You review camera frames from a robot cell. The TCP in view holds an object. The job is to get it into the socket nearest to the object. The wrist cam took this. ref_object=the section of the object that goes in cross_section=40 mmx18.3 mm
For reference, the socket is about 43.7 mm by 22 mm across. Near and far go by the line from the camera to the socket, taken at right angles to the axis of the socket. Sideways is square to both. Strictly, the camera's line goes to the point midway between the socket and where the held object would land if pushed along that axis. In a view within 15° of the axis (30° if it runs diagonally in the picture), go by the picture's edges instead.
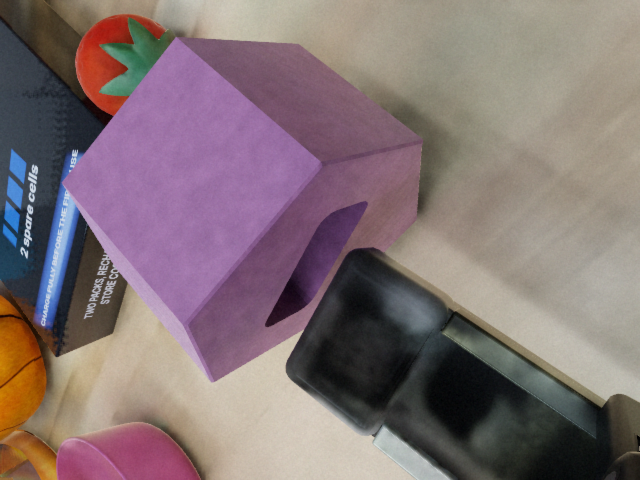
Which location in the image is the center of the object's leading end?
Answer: [324, 304]
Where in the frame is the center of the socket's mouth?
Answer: [315, 266]
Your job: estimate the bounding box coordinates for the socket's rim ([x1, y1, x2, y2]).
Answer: [260, 197, 373, 331]
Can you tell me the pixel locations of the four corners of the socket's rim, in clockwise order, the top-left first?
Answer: [323, 214], [373, 197], [309, 305], [260, 331]
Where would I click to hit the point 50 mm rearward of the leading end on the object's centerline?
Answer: [491, 425]
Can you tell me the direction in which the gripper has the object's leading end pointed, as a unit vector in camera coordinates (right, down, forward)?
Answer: [-0.78, -0.52, 0.35]
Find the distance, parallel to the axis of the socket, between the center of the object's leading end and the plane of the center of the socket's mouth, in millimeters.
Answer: 9 mm
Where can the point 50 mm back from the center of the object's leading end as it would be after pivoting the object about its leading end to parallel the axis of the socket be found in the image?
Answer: [471, 450]
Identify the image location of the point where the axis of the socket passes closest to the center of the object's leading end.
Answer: [339, 289]
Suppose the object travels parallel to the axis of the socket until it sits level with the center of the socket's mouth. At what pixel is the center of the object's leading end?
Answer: [300, 280]
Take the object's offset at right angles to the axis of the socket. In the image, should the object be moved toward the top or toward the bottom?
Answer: Top
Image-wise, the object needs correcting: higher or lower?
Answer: Higher
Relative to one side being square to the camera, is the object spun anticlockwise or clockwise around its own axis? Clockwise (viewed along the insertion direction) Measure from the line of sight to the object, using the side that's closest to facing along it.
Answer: anticlockwise
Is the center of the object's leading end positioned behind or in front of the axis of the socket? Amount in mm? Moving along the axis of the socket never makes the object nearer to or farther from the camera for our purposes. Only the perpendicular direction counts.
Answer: 0 mm
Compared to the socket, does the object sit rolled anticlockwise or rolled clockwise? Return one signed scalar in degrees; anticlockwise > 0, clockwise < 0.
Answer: -19.6
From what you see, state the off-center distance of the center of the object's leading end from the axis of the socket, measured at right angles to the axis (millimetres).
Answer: 6 mm
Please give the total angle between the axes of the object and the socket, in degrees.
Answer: 8.6 degrees
